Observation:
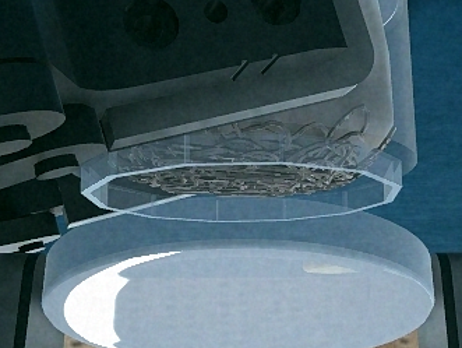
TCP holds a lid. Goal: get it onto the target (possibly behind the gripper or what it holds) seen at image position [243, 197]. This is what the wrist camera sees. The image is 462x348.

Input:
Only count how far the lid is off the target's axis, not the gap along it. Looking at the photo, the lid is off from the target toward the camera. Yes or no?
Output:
Yes
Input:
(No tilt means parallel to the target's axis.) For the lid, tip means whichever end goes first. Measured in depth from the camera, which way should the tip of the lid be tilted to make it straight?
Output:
Toward the camera
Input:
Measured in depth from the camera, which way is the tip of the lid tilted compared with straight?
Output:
Away from the camera
